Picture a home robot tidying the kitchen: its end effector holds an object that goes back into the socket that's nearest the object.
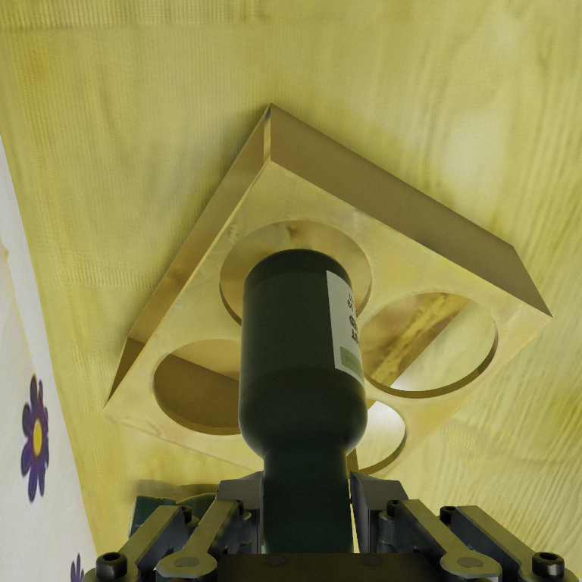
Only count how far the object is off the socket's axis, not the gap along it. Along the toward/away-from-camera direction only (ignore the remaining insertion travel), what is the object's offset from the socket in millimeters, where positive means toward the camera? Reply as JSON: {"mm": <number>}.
{"mm": 7}

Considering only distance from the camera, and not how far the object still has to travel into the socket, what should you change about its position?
Move it farther from the camera

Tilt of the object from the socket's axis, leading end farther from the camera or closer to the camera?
closer

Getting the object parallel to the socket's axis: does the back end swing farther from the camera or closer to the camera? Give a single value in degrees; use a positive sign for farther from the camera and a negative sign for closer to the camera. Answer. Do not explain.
-9

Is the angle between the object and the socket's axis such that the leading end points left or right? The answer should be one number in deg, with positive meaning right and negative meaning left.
0

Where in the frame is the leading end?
(297, 282)

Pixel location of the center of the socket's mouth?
(295, 286)

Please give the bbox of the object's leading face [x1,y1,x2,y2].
[247, 246, 346, 315]

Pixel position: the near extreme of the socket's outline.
(292, 219)

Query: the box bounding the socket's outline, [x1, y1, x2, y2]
[218, 220, 371, 343]

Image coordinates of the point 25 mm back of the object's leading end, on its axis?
(298, 326)

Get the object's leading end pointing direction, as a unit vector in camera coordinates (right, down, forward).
[-0.02, -0.72, 0.69]

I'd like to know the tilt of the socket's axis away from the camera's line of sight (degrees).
36

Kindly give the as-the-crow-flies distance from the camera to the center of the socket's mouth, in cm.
28.9 cm

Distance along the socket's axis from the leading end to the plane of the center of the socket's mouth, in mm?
7 mm

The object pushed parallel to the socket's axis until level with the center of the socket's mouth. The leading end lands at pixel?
(296, 273)

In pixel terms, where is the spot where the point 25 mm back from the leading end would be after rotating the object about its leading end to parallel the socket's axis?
(299, 319)
